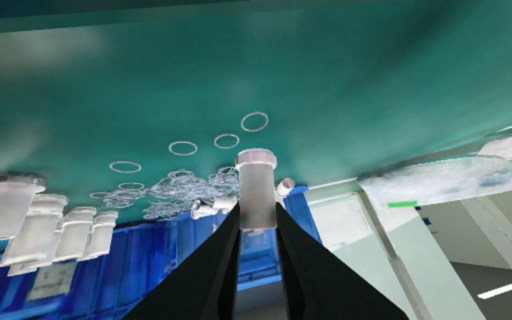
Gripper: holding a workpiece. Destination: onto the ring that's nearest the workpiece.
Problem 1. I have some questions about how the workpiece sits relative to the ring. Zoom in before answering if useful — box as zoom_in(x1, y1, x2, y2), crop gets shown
zoom_in(150, 80, 350, 280)
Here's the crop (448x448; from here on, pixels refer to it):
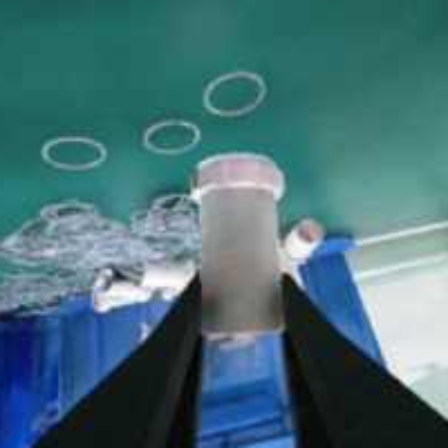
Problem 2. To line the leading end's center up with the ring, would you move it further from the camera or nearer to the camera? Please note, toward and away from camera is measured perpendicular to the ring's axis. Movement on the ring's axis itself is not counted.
further
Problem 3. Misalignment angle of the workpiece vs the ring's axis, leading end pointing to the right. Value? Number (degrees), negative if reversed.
11
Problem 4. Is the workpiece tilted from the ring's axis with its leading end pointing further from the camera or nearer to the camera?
nearer
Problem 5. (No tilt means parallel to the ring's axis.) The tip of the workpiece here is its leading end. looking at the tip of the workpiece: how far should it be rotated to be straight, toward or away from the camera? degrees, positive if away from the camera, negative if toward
+6°
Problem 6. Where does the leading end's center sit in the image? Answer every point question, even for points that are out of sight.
[236, 167]
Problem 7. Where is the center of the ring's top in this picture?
[234, 96]
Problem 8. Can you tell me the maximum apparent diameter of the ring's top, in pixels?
64 px
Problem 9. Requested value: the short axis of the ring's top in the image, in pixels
41 px
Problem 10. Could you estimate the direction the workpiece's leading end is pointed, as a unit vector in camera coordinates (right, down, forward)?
[-0.04, -0.95, 0.32]
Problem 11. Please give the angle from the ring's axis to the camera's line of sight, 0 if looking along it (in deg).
52°
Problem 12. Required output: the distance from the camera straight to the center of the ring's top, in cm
13.5 cm
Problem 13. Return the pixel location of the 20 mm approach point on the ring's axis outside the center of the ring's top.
[246, 139]
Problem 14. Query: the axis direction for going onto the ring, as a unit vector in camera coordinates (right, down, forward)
[-0.21, -0.88, 0.43]
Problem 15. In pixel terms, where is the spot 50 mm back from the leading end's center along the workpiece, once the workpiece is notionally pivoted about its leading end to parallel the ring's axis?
[274, 325]
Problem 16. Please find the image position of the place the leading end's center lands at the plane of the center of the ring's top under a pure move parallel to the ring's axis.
[218, 94]
